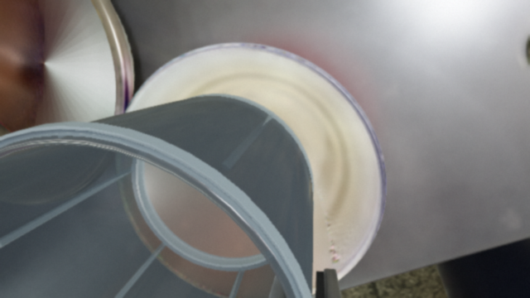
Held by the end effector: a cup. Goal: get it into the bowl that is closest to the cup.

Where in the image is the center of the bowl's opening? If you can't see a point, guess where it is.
(240, 187)

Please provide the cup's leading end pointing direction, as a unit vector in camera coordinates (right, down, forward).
[0.20, -0.29, 0.94]

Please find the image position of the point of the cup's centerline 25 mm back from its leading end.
(211, 198)

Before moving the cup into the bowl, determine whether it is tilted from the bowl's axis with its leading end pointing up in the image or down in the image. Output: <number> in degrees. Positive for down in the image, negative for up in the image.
0

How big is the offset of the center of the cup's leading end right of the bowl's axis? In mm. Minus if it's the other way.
-10.6

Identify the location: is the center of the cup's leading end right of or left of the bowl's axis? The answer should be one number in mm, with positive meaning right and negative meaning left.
-10.6

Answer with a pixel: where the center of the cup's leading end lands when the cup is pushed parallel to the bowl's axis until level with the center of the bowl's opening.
(226, 178)

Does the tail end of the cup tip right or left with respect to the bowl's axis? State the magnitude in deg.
0 deg

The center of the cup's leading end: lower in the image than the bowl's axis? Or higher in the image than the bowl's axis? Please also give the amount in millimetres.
5.9 mm higher

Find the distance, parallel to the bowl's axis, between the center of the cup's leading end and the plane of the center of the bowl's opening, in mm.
9.1 mm
